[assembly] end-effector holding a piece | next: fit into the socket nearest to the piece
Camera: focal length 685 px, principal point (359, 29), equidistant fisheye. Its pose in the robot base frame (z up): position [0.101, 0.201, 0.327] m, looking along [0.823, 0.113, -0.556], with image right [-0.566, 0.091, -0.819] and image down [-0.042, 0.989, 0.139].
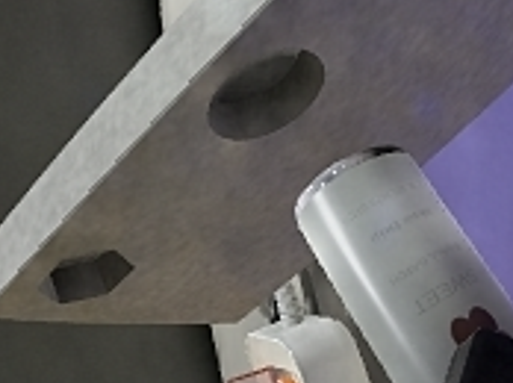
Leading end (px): (348, 180)
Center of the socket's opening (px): (267, 97)
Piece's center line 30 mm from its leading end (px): (437, 318)
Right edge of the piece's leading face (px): (402, 147)
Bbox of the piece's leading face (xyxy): [291, 140, 402, 217]
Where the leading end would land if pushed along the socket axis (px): (294, 96)
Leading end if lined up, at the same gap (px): (320, 184)
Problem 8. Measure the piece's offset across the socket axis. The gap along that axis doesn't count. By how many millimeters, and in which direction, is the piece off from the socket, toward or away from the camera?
4.9 mm away from the camera
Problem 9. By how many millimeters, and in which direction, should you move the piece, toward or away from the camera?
4.9 mm toward the camera
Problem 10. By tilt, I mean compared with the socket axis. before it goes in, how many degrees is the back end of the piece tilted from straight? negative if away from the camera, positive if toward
-4°
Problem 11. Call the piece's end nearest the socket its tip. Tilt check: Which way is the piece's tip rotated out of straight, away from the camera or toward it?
The tip is rotated 4° toward the camera.
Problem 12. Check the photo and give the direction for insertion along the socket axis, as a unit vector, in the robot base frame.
[0.78, -0.63, 0.00]
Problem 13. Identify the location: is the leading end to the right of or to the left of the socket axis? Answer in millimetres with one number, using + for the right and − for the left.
4.6
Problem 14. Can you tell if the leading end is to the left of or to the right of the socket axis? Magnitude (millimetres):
Right, 4.6 mm
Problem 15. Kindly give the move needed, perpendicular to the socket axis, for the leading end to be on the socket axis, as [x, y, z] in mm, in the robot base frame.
[-1.1, -1.3, 6.5]
